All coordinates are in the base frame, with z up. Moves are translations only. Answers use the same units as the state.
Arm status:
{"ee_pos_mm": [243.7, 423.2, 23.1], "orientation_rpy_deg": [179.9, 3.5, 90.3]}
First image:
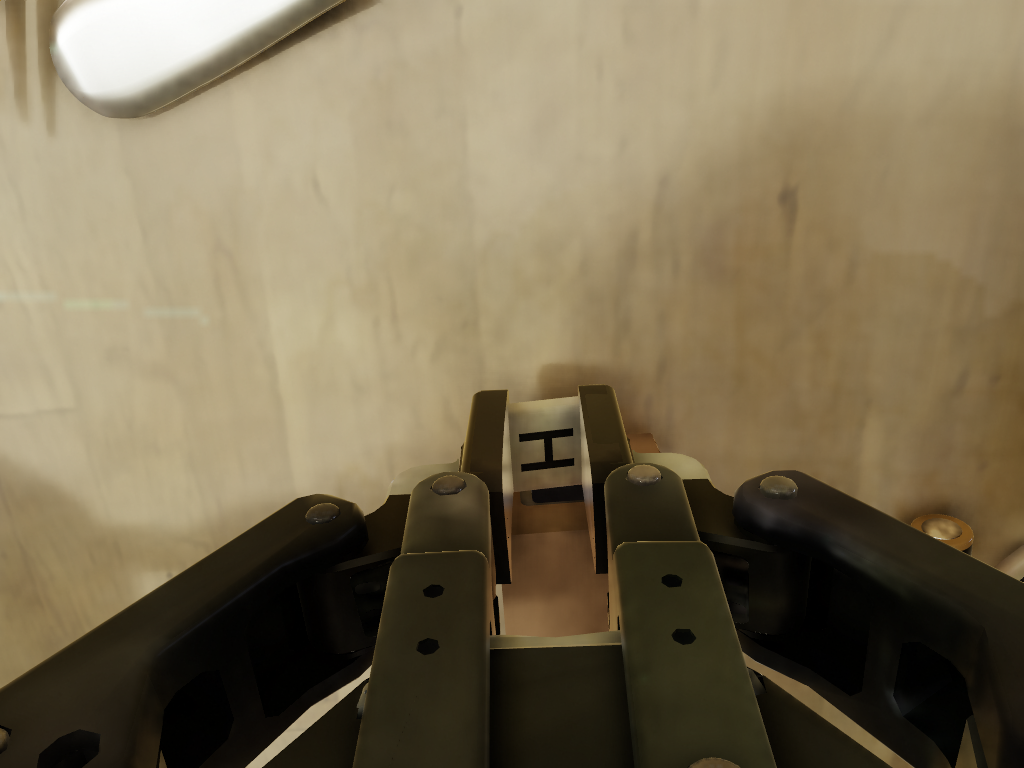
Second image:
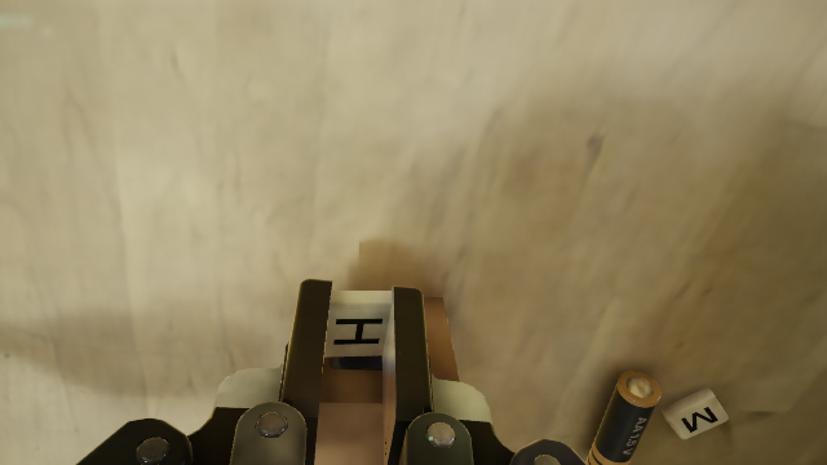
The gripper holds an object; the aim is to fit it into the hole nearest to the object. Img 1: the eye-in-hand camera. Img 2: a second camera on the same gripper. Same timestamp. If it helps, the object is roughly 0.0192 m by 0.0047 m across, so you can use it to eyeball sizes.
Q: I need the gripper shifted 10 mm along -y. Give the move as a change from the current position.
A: [0.0, -10.0, 0.0]
